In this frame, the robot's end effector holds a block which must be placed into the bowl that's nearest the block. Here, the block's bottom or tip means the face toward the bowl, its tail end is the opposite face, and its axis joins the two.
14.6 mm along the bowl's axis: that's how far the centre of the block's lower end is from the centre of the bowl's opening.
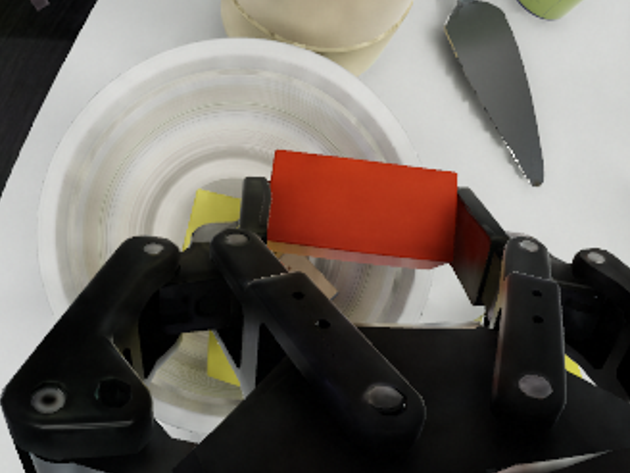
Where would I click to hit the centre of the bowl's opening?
x=238, y=230
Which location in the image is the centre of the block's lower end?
x=353, y=221
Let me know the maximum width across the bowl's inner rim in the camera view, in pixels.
362 px
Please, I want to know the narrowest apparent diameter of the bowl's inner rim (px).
357 px
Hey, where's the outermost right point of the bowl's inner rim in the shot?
x=419, y=228
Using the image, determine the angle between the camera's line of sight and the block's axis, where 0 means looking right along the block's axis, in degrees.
14°
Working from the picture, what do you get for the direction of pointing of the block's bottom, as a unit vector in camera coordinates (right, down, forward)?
[0.04, 0.33, 0.94]
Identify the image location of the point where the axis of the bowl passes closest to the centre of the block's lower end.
x=238, y=227
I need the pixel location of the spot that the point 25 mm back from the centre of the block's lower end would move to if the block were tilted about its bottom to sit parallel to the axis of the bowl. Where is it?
x=371, y=212
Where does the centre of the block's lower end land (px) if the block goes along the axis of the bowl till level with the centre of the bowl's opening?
x=344, y=225
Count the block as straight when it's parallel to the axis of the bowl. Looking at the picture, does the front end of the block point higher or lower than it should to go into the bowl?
lower
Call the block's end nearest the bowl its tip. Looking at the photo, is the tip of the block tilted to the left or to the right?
To the right.
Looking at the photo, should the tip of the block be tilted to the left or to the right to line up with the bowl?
To the left.
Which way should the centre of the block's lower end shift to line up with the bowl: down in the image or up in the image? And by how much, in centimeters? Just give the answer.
down, 0.21 cm
